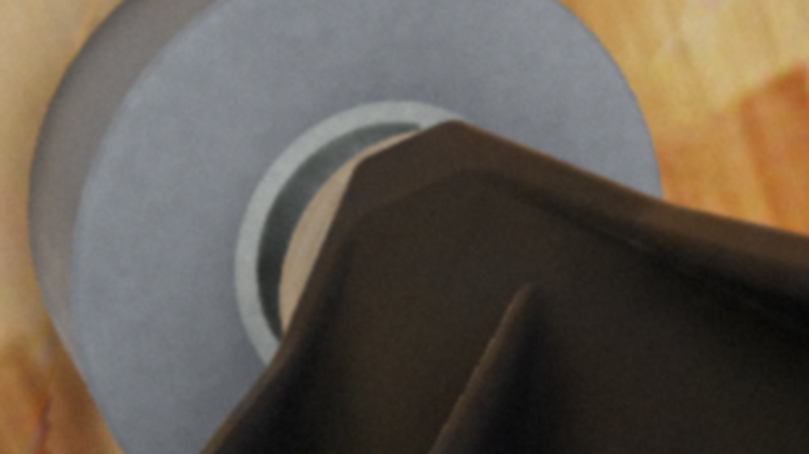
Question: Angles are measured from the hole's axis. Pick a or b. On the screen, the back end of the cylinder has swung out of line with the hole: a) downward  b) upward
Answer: a

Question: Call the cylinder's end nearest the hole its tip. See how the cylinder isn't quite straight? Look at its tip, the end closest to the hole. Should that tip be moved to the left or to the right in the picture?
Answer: Right

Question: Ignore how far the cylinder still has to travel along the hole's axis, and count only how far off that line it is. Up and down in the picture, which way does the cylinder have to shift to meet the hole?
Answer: Down

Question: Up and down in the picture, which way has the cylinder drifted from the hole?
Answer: Up

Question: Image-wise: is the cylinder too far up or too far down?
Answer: Too far up

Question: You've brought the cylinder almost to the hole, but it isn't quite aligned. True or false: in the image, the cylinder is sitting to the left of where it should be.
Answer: True
